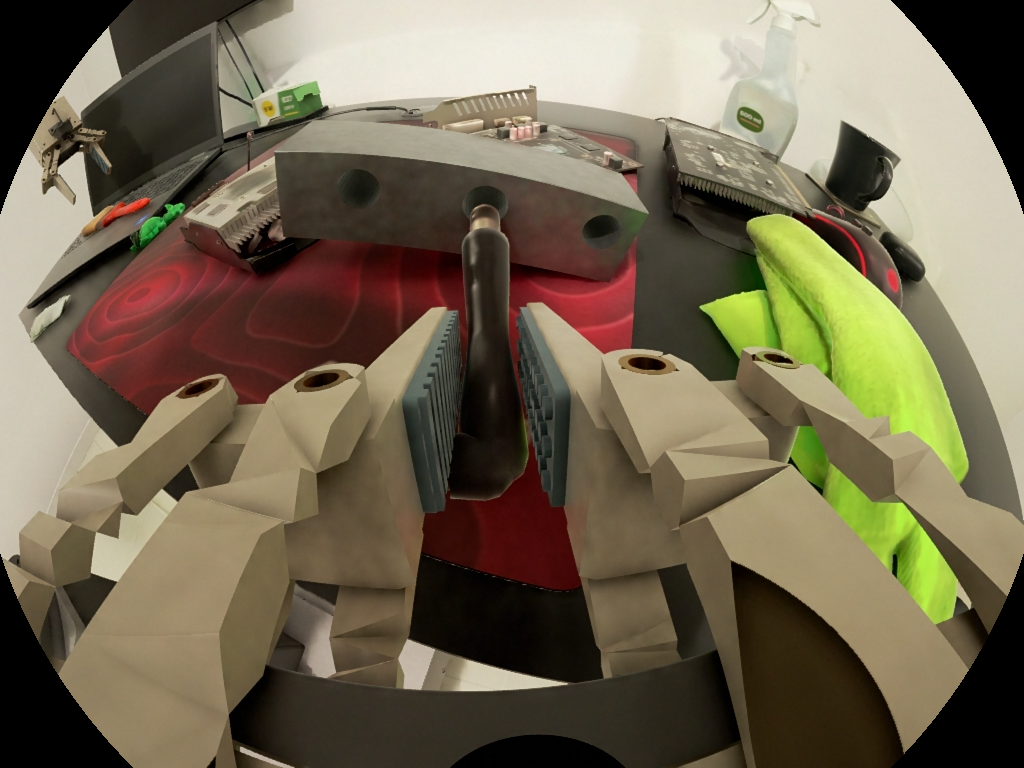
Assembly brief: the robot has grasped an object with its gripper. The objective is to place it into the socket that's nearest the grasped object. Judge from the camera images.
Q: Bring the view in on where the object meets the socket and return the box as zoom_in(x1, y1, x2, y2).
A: zoom_in(390, 140, 570, 320)
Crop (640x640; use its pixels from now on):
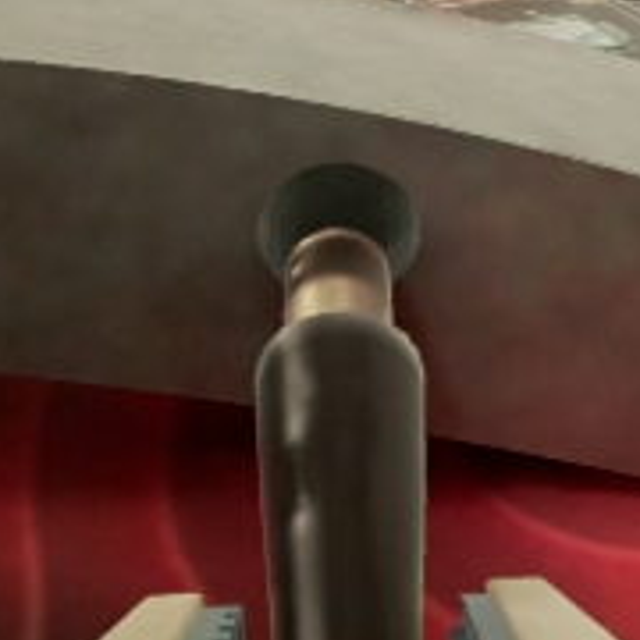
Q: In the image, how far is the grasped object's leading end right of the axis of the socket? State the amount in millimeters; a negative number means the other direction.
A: 0
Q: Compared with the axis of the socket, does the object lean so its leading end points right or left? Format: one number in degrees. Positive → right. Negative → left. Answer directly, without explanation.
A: 0
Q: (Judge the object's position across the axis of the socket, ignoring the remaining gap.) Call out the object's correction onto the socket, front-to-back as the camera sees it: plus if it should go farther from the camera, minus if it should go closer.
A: -3 mm
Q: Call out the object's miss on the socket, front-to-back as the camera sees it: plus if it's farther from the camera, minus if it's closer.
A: +3 mm
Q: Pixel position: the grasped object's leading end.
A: (337,264)
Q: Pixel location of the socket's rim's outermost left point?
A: (257,235)
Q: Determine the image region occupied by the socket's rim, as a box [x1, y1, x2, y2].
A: [257, 162, 420, 301]
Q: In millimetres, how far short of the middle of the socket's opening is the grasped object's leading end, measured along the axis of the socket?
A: 2 mm
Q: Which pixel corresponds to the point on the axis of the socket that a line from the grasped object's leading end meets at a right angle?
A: (339,241)
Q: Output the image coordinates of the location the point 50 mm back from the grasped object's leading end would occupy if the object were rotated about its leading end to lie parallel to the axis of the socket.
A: (338,561)
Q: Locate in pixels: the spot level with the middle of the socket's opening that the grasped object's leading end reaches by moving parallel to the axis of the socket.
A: (337,256)
